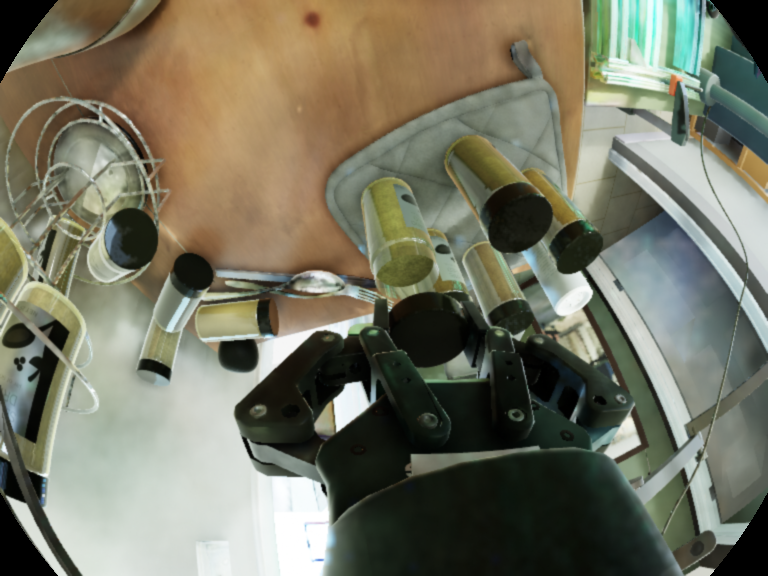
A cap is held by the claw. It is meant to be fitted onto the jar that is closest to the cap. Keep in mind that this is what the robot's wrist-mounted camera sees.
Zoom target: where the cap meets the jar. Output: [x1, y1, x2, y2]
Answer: [340, 200, 490, 350]
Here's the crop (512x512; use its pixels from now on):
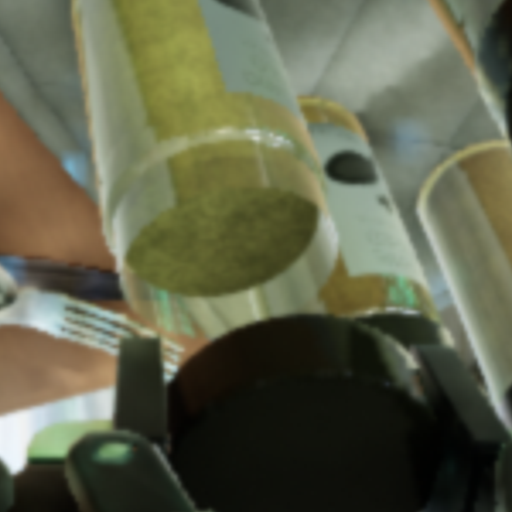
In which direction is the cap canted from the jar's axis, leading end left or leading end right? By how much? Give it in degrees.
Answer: 2 degrees right
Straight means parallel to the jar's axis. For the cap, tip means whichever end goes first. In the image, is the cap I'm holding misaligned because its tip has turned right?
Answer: Yes
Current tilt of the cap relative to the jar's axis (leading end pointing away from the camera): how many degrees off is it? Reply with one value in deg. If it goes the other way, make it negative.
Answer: 15
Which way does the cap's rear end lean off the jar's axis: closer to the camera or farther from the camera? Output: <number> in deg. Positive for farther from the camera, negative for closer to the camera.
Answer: -15
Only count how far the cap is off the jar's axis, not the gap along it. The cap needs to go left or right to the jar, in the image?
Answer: Left
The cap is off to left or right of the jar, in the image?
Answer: Right
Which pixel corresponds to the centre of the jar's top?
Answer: [221, 231]
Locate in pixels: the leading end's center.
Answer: [291, 422]
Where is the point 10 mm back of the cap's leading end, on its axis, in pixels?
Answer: [300, 467]
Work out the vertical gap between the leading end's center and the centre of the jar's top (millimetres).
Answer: 42.9
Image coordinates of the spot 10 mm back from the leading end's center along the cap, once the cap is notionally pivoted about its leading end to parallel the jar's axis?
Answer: [304, 476]
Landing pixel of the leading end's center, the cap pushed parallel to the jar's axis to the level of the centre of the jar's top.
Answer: [241, 229]
